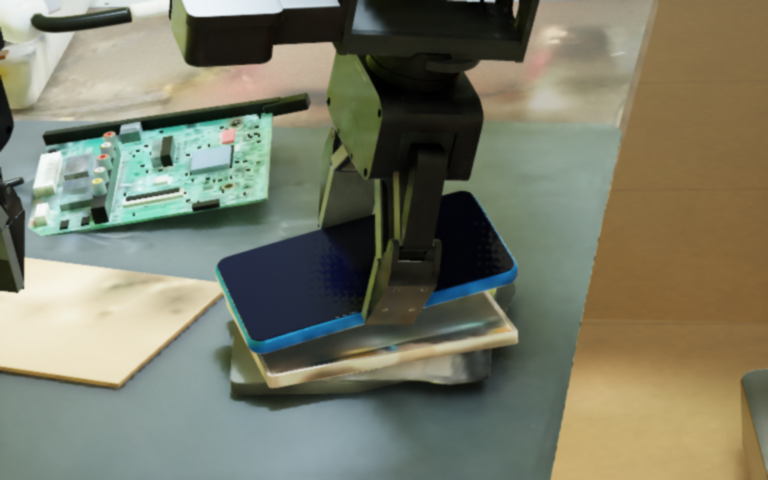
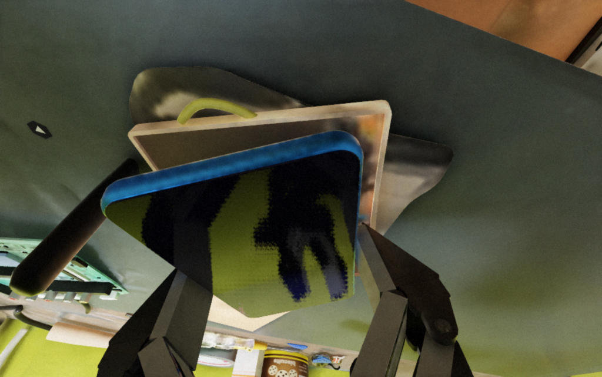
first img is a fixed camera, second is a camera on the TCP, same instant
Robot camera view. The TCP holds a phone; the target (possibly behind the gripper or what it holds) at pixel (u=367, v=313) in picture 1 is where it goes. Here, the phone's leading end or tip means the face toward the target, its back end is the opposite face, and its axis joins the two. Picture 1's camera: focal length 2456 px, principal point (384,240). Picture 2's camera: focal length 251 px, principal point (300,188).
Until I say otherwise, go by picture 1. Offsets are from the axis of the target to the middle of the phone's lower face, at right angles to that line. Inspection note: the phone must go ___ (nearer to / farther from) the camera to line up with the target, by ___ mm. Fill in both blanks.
Farther from, 1.4 mm
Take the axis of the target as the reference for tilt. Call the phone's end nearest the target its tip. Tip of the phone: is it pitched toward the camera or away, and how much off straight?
Away, 13°
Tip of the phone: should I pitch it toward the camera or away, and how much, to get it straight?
Toward, 13°
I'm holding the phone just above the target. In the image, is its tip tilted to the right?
Yes
